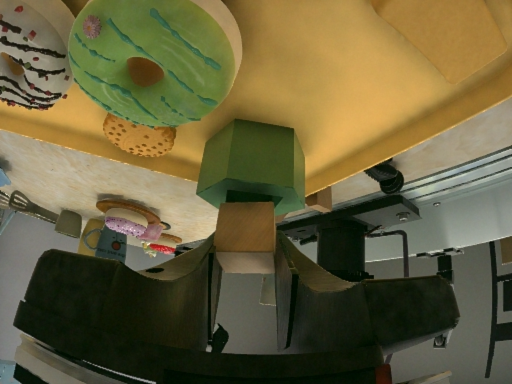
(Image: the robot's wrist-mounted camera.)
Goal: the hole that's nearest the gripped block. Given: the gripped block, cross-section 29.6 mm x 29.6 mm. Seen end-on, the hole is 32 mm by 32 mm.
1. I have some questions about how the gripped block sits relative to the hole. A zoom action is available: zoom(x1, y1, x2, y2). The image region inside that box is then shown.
zoom(190, 150, 320, 280)
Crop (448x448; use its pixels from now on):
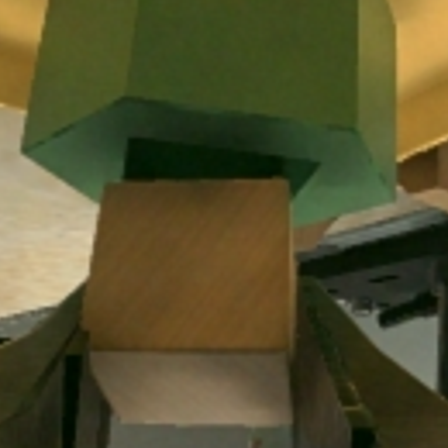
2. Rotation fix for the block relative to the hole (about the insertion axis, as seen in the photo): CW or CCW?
CW
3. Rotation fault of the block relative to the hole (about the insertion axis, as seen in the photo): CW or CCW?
CCW
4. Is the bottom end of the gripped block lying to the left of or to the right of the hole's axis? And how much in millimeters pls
0 mm
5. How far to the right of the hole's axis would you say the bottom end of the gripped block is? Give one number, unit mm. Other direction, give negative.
0
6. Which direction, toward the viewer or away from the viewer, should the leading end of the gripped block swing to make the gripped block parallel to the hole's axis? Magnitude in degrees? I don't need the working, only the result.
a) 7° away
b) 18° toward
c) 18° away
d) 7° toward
b
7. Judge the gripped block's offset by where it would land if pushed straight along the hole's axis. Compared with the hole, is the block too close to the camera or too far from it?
Too close
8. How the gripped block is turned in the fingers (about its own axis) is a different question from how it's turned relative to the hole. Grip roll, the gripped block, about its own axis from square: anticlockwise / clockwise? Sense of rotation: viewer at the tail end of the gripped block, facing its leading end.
Anticlockwise
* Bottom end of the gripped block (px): [205, 230]
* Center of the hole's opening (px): [212, 180]
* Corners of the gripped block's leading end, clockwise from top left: [101, 179], [289, 175], [295, 274], [135, 275]
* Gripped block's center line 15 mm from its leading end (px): [199, 308]
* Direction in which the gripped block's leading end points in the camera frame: [0.05, -0.77, 0.64]
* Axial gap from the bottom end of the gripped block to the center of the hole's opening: 11 mm
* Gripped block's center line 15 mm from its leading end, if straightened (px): [197, 317]
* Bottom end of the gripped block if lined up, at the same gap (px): [207, 237]
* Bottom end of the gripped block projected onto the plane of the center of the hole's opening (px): [210, 171]
